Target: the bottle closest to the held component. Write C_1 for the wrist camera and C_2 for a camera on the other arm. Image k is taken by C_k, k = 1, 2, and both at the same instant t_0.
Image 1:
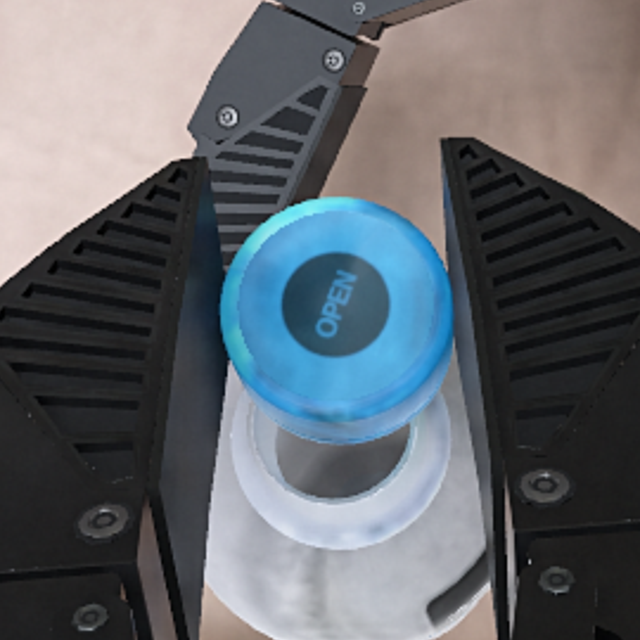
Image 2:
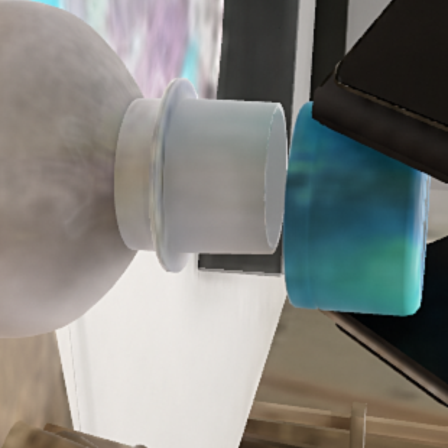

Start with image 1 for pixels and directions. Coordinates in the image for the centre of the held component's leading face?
(342, 334)

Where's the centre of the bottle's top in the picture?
(334, 422)

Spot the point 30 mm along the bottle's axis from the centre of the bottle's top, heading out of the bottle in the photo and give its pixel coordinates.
(318, 385)

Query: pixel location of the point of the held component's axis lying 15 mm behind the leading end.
(336, 308)

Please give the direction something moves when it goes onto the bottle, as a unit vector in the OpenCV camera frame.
[0.01, 0.24, 0.97]

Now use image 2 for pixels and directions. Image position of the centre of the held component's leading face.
(300, 204)

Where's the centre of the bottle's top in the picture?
(276, 178)

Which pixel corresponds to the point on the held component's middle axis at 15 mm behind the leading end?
(410, 210)

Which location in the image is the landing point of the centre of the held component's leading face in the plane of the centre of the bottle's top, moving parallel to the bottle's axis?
(264, 203)

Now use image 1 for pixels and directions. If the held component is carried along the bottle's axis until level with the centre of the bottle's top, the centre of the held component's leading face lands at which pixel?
(345, 342)

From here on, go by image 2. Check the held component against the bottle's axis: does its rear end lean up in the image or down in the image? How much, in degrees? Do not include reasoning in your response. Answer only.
0 degrees

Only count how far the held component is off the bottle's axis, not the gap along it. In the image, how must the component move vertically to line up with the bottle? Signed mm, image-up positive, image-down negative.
+4.0 mm

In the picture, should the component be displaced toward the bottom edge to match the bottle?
No

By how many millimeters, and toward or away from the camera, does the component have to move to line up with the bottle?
10.9 mm away from the camera.

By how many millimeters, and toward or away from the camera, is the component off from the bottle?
10.9 mm toward the camera.

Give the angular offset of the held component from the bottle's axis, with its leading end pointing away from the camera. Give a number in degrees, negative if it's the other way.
1
